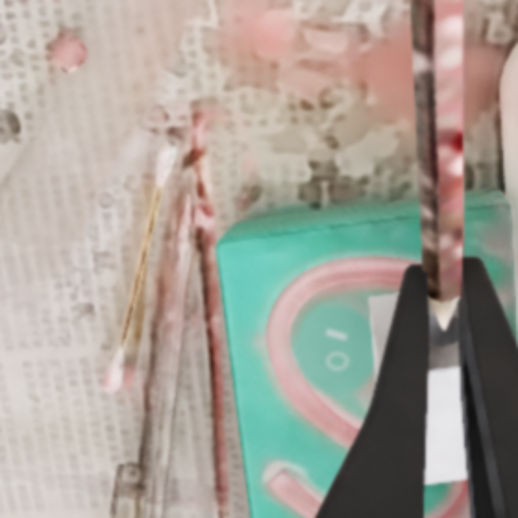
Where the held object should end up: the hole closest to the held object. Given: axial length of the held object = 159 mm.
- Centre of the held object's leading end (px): [444, 329]
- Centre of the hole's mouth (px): [442, 328]
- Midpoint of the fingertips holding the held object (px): [441, 278]
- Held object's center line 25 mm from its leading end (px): [442, 231]
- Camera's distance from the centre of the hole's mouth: 16.0 cm
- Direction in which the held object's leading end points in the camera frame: [0.06, 0.72, 0.69]
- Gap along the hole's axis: 7.1 mm
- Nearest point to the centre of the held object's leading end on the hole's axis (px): [442, 303]
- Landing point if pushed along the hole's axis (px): [444, 354]
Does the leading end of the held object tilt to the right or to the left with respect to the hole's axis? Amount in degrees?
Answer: 1° right
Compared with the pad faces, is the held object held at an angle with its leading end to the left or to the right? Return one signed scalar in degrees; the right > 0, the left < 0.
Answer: 2
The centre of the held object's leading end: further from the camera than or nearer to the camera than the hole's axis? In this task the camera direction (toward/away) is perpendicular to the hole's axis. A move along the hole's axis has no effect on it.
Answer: Nearer
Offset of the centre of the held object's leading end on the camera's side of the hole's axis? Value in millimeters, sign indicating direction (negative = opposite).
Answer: 6.3
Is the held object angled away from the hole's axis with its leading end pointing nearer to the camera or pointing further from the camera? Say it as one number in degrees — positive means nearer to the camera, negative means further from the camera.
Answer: -2
